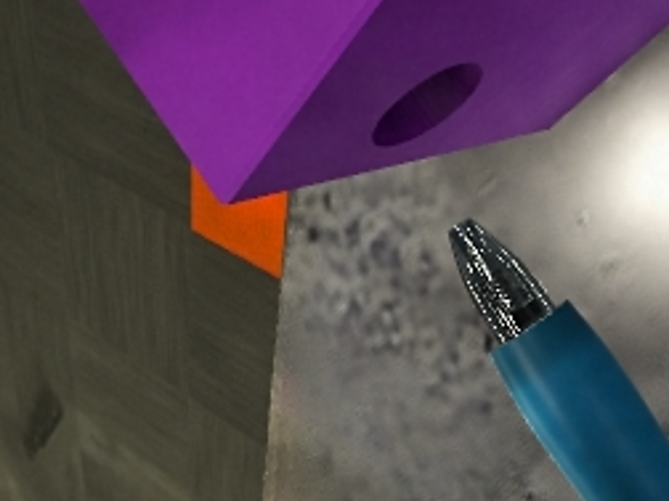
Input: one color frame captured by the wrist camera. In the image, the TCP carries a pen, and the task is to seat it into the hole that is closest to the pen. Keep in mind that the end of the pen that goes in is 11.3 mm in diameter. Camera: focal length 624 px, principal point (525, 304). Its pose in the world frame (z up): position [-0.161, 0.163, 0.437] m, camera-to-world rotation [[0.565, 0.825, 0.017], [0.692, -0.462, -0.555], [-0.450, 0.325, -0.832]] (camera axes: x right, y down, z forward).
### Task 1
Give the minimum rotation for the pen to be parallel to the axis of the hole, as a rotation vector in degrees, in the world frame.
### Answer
[0, 1, 0]
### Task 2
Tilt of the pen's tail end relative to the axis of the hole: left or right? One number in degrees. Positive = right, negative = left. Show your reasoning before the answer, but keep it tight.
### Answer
Leading end at (459, 225)
20 mm back along its center line: (571, 389)
If it were straight, that would be at (571, 389)
The difference has a component of 0.1 px left
At about 9.93 px/mm, that's 0.1 / 9.93 = 0.0 mm
Its tail end leans asin(0.0 / 20) = 0° that way
Answer: 0
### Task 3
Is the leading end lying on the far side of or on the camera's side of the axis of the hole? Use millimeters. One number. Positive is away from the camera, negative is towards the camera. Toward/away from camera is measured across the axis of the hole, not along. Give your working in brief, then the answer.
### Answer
Leading end at (459, 225), hole at (428, 106)
Gap along the axis ≈ 12.2 mm
Pushed straight in, it lands at (390, 124)
Its miss has a component of 7.1 px towards the camera
Scale that way ≈ 3.32 px/mm
Offset = 7.1 / 3.32 = 2.1 mm
Answer: -2.1
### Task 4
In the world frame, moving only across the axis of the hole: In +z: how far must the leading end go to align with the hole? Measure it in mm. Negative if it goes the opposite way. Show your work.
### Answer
Move right ≈ 4.2 mm, along [0.00, 0.84, -0.54]
Move away from the camera ≈ 2.1 mm, along [0.00, -0.54, -0.84]
z: 4.2 × -0.54 + 2.1 × -0.84 = -4.0 mm
Answer: -4.0
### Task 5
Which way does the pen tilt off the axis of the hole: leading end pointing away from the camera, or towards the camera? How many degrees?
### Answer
1° away
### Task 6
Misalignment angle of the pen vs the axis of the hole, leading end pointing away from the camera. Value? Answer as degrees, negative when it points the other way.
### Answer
+1
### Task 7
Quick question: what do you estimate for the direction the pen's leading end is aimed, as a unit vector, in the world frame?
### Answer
[-1.00, -0.01, -0.01]
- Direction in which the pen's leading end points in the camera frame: [-0.56, -0.83, -0.01]
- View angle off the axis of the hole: 72°
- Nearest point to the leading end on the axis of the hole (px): (495, 204)
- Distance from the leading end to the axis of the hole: 4.7 mm
